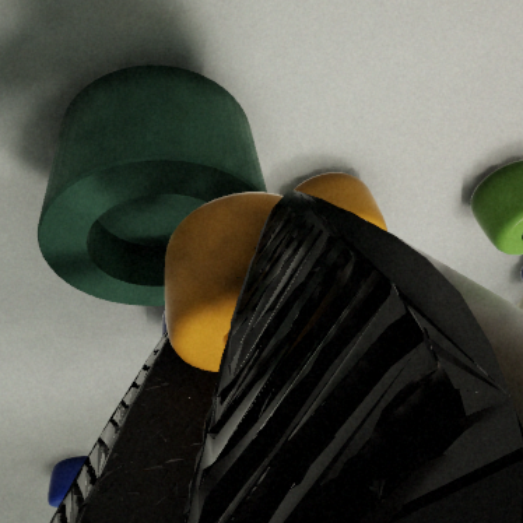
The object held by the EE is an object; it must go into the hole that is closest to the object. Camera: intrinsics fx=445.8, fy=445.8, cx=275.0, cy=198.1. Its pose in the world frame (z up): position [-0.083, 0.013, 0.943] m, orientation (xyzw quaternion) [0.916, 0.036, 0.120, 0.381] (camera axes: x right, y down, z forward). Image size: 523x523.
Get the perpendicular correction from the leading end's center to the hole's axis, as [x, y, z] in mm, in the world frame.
[-14.0, -11.1, 0.0]
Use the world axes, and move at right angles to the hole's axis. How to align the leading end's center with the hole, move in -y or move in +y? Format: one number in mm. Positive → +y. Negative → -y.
-11.1
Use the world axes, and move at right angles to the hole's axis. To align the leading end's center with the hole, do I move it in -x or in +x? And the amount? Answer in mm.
14.0 mm -x
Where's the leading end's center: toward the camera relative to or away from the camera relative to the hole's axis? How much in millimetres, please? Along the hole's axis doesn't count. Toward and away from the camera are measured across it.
9.5 mm toward
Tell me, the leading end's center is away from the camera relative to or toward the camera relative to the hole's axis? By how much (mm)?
9.5 mm toward
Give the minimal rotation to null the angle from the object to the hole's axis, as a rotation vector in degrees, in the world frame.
[-1, 1, 0]
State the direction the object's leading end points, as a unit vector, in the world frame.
[0.01, 0.01, -1.00]
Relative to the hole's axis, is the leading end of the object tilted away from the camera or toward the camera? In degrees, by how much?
1° toward
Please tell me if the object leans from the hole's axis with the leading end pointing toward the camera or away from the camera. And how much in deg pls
1° toward
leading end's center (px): (244, 239)
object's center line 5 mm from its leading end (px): (248, 262)
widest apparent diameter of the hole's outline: 149 px
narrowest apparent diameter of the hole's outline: 92 px
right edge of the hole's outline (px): (235, 236)
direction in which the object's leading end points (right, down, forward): [-0.18, -0.72, 0.67]
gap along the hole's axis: 8.8 mm
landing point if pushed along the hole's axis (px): (237, 204)
